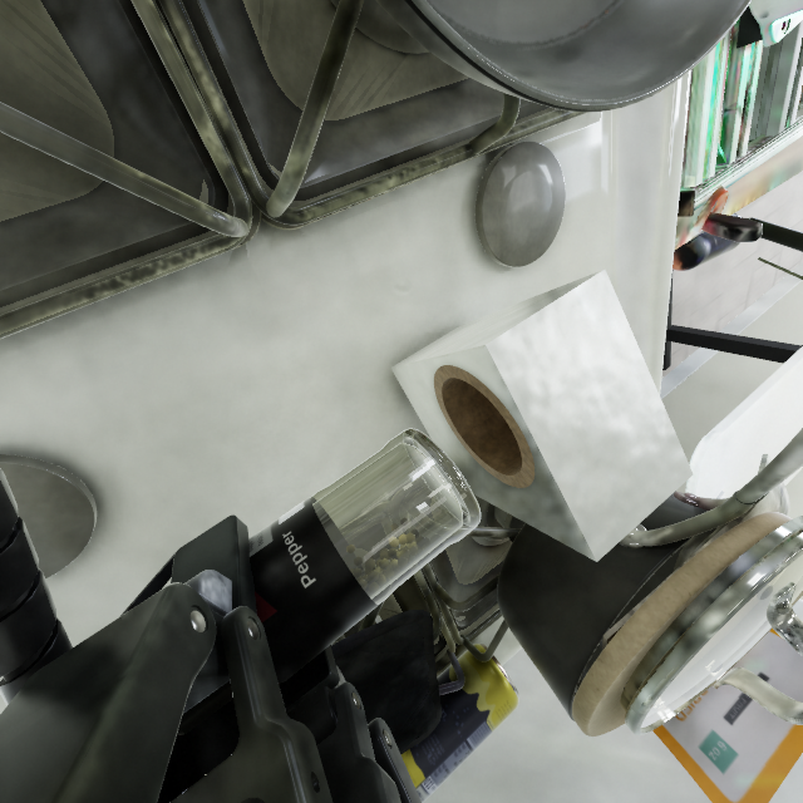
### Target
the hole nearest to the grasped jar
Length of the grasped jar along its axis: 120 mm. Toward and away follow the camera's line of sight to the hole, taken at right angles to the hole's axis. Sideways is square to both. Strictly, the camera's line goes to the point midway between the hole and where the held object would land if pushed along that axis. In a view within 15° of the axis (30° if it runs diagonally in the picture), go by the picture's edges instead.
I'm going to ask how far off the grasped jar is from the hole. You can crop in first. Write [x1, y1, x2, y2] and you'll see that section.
[200, 210, 650, 660]
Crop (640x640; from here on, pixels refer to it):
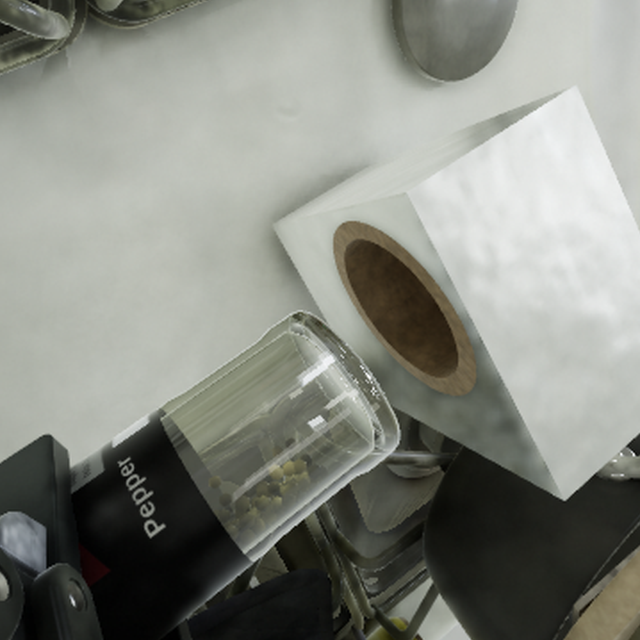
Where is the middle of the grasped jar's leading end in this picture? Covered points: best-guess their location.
(348, 373)
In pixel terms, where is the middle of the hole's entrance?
(395, 309)
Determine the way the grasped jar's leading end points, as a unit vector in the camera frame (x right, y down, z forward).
[0.81, -0.54, 0.24]
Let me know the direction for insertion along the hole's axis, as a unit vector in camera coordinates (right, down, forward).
[0.82, -0.52, 0.24]
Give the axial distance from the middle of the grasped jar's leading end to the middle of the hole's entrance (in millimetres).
23 mm
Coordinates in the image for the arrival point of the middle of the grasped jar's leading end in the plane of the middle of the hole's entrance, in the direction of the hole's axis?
(415, 324)
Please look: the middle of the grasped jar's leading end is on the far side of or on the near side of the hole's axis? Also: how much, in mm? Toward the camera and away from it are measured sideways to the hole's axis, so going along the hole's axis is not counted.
near side, 5 mm
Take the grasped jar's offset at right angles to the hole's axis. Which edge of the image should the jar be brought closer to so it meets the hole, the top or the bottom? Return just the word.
top
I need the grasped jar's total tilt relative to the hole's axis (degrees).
1°
